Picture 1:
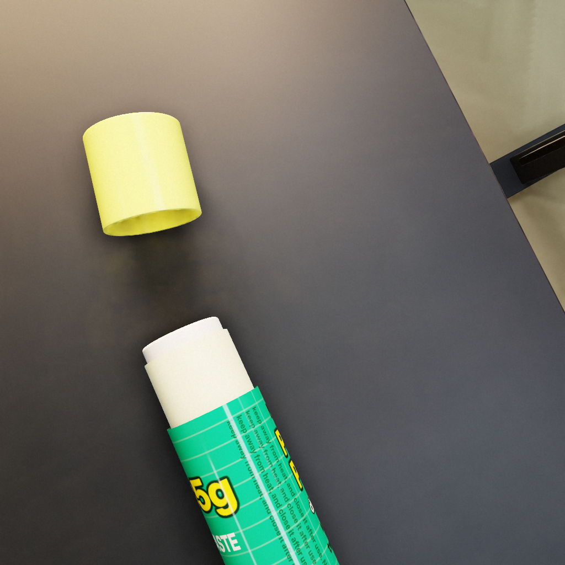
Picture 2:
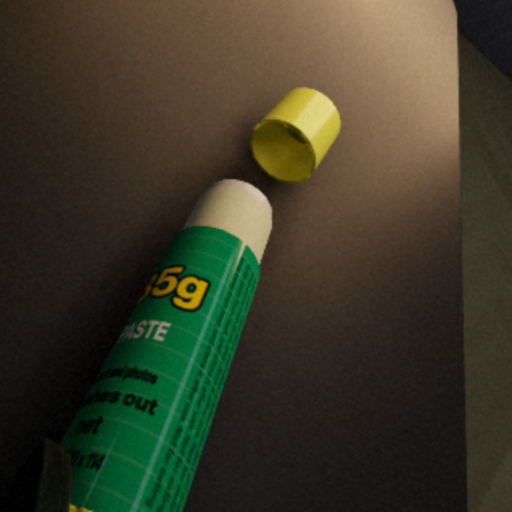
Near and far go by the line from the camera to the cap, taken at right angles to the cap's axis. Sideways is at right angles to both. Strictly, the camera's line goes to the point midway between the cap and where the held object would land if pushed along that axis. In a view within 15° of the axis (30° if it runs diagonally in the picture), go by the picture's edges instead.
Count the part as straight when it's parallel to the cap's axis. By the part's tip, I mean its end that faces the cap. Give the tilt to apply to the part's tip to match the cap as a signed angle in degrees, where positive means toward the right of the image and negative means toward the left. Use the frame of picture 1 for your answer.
+10°

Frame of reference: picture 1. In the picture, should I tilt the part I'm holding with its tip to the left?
No

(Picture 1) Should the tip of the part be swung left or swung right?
It should be swung right.

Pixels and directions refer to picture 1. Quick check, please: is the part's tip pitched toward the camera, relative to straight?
No
